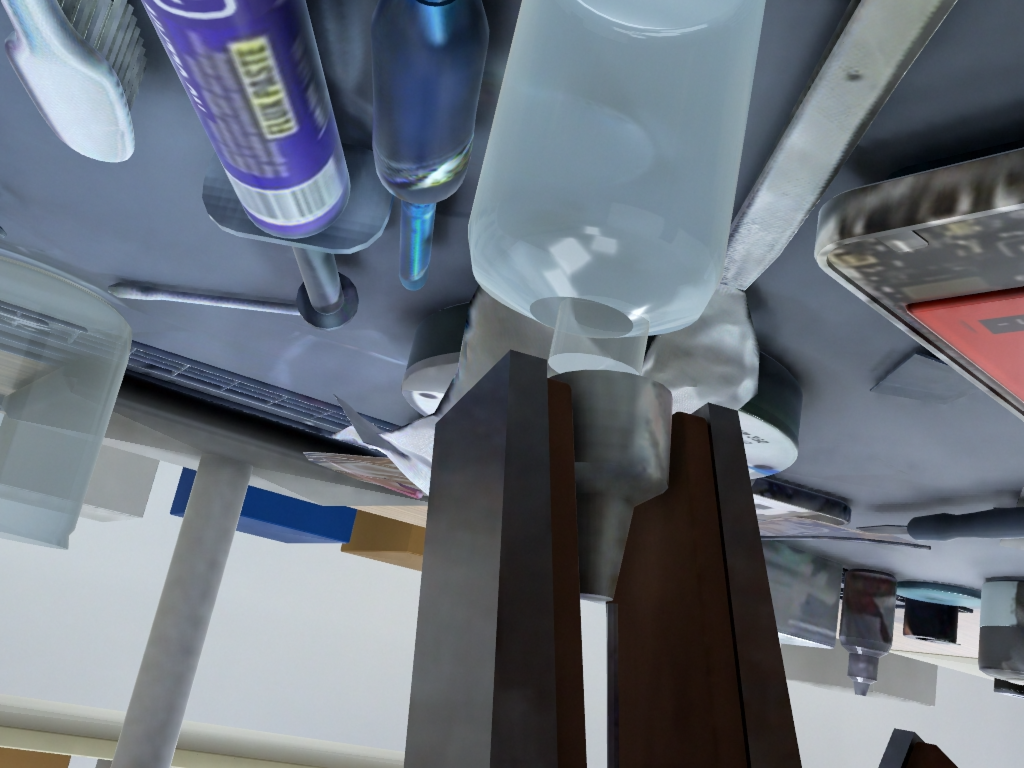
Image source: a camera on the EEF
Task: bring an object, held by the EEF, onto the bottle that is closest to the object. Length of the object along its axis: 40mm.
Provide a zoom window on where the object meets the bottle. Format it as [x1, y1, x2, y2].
[410, 258, 920, 768]
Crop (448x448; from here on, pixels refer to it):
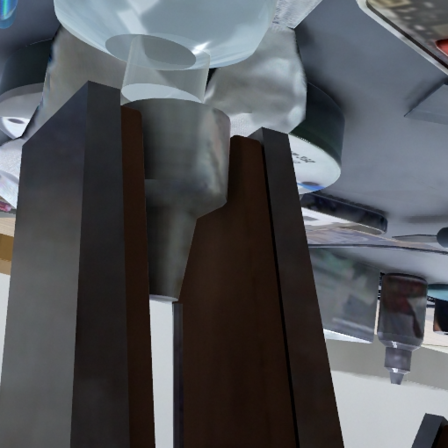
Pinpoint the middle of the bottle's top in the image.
[161, 99]
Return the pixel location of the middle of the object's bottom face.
[172, 119]
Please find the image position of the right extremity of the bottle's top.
[202, 106]
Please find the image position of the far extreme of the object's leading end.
[168, 138]
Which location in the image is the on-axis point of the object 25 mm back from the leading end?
[154, 349]
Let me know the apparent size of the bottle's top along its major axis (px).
82 px
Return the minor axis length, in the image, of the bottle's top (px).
25 px
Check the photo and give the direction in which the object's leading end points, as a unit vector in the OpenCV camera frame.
[0.11, -0.93, 0.35]
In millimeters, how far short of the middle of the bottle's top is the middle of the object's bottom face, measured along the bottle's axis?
3.4 mm
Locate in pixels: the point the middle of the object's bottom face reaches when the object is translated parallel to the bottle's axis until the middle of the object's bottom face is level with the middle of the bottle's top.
[177, 91]
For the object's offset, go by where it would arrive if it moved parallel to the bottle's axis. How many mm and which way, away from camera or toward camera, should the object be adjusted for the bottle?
3.9 mm away from the camera.
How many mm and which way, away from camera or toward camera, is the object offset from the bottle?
3.9 mm toward the camera.
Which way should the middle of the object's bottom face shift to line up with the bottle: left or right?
left
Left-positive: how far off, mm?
-1.6 mm
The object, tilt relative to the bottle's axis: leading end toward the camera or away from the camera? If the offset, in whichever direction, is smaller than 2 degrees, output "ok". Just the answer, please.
away
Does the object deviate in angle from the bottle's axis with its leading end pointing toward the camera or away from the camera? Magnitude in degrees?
away, 3.8 degrees
